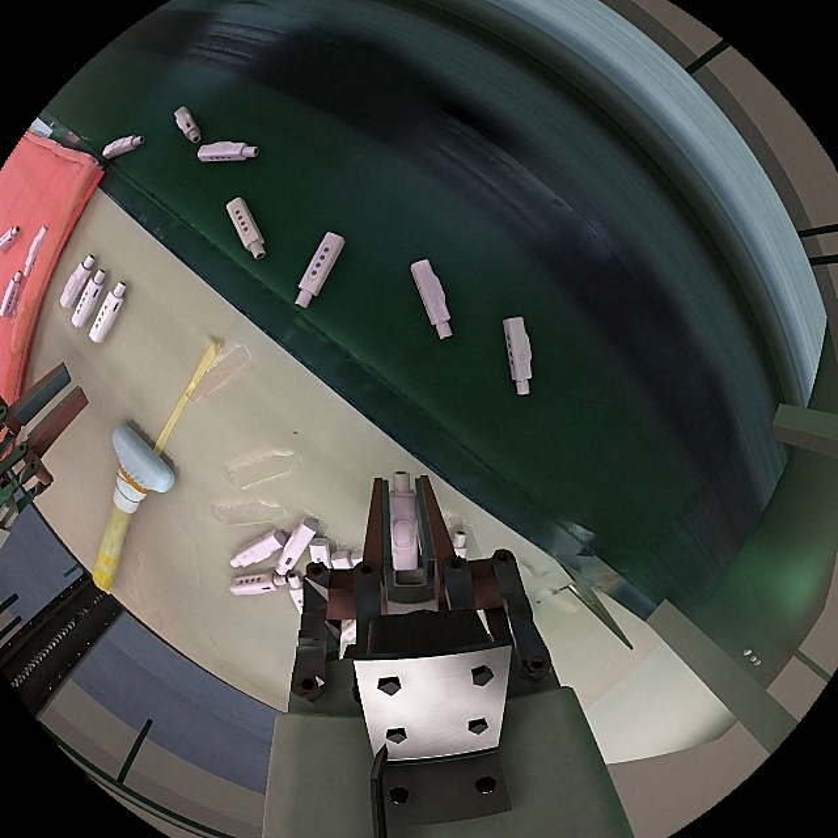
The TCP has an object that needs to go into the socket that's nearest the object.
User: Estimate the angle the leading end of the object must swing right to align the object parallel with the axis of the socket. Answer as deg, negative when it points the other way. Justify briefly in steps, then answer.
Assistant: Leading end at (405,565)
50 mm back along its center line: (401,484)
If it were straight, that would be at (403,486)
The difference has a component of 1.5 px left
At about 1.9 px/mm, that's 1.5 / 1.9 = 0.8 mm
Its rear end leans asin(0.8 / 50) = 1° that way, so its leading end points right
Answer: -1
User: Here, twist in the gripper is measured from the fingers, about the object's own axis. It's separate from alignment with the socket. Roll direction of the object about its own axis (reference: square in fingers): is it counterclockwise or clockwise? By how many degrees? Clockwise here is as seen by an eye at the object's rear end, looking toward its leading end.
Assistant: 3° clockwise
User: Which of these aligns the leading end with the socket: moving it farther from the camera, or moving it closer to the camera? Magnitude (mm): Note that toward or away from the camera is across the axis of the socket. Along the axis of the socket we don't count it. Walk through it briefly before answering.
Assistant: Leading end at (405,565), socket at (409,576)
Gap along the axis ≈ 4.7 mm
Pushed straight in, it lands at (405,571)
Its miss has a component of 5.5 px farther from the camera
Scale that way ≈ 0.98 px/mm
Offset = 5.5 / 0.98 = 5.6 mm
Answer: 5.6 mm closer
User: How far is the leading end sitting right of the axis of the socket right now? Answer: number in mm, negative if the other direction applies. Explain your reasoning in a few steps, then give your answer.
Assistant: Leading end at (405,565), socket at (409,576)
Gap along the axis ≈ 4.7 mm
Pushed straight in, it lands at (405,571)
Its miss has a component of 3.9 px left
Scale that way ≈ 1.73 px/mm
Offset = 3.9 / 1.73 = 2.3 mm
Answer: -2.3
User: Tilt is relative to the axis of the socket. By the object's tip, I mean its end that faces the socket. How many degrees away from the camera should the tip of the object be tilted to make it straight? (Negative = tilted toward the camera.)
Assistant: 2°
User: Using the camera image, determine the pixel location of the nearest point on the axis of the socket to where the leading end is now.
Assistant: (409,570)
